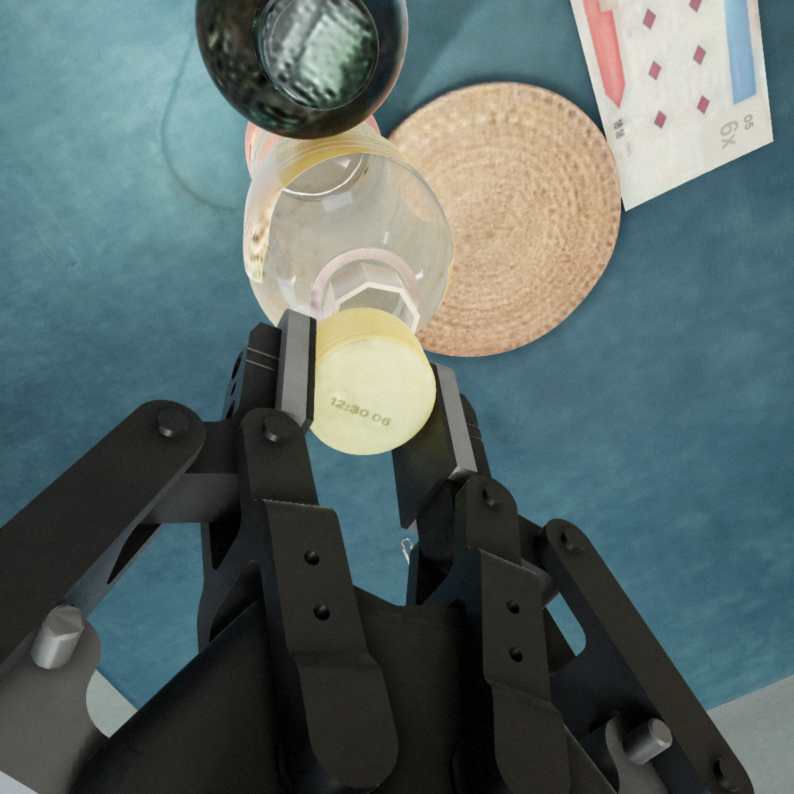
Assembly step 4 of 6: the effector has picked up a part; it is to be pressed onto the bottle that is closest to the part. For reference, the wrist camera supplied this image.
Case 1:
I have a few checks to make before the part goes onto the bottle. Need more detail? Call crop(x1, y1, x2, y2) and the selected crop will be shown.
crop(260, 220, 500, 460)
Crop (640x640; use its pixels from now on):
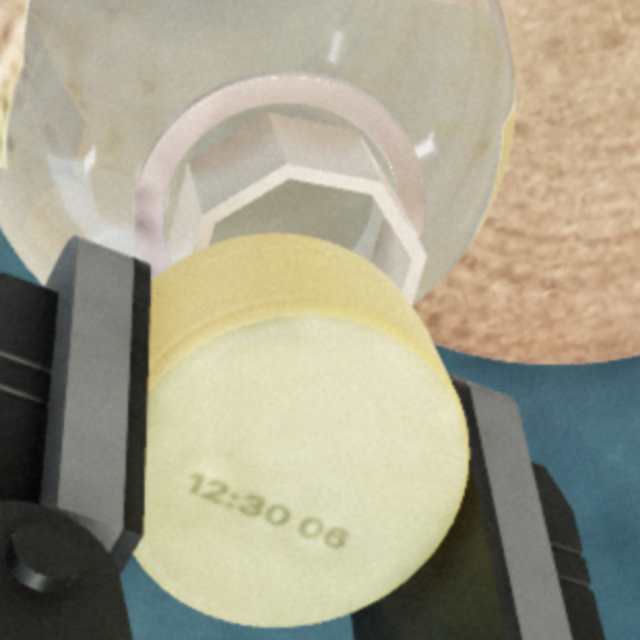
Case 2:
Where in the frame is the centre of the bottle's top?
(303, 280)
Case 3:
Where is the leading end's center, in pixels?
(266, 389)
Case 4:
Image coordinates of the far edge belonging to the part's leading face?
(312, 526)
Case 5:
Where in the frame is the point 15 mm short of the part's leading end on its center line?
(291, 468)
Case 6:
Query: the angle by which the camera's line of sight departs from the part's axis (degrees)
27°
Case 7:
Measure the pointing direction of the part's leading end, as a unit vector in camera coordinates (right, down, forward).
[-0.19, -0.47, 0.86]
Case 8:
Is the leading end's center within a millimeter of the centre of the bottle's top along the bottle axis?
No
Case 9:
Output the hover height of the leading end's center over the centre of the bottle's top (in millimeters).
22.5 mm
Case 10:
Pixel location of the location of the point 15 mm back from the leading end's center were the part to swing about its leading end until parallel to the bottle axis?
(290, 475)
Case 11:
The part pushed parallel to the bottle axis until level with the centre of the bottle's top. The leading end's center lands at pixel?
(234, 281)
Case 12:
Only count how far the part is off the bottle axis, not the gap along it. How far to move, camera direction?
2.3 mm away from the camera.
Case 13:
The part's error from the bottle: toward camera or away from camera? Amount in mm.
Toward camera, 2.3 mm.
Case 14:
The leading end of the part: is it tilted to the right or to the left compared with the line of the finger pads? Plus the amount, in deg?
0°
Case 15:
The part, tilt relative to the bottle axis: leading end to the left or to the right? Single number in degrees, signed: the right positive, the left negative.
-1
